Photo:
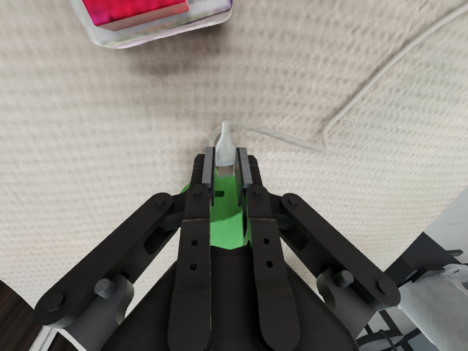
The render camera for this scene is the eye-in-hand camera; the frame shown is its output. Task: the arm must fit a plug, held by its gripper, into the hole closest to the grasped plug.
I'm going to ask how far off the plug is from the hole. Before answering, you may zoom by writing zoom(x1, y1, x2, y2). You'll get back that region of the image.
zoom(160, 80, 300, 220)
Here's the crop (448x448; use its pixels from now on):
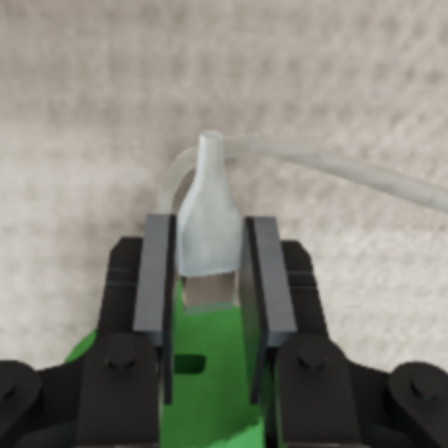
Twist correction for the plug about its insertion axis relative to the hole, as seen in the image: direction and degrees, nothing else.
clockwise 24°
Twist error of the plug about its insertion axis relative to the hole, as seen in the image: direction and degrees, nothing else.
counterclockwise 24°
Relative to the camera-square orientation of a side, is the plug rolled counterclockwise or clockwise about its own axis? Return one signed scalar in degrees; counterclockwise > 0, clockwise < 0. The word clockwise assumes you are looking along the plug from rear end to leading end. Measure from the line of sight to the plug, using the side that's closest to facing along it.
17
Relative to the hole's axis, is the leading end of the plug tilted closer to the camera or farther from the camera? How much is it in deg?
1° farther
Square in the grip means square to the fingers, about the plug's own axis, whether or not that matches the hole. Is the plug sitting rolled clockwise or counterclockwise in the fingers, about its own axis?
Counterclockwise
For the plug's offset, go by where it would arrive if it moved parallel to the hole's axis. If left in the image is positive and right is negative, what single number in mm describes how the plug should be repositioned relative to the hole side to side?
+9.7 mm
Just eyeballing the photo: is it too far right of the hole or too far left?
It's too far right.
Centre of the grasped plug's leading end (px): [207, 309]
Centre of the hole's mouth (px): [175, 363]
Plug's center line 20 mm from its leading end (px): [208, 237]
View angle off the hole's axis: 51°
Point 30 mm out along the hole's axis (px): [160, 263]
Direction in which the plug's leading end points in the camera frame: [-0.05, 0.82, 0.57]
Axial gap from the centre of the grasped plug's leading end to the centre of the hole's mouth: 14.8 mm
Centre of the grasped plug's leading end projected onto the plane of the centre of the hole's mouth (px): [212, 355]
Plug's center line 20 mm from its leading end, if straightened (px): [199, 237]
